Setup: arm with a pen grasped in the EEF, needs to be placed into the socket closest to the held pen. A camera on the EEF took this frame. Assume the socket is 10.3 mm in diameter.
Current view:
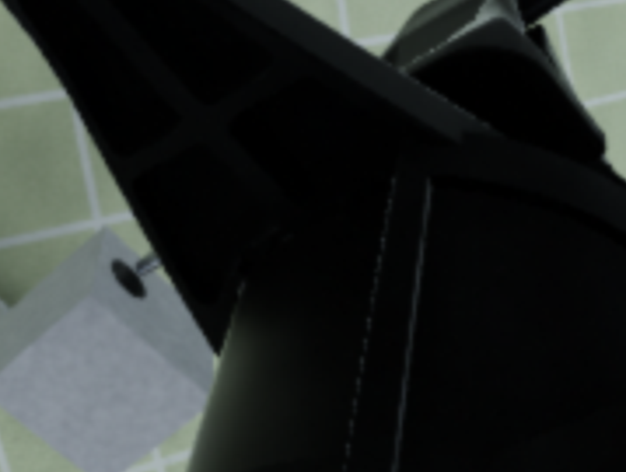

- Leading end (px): (139, 270)
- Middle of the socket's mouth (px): (128, 279)
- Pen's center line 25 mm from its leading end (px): (218, 215)
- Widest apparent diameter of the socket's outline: 45 px
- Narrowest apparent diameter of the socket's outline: 18 px
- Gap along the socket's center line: 3.6 mm
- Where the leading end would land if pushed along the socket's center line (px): (128, 279)
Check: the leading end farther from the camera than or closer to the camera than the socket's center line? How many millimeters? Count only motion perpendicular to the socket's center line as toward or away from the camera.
0.2 mm closer
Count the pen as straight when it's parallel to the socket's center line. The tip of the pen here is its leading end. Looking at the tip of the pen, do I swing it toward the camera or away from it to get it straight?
Toward
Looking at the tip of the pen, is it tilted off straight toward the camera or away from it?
Away
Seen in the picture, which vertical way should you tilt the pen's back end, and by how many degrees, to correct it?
Up, 5°
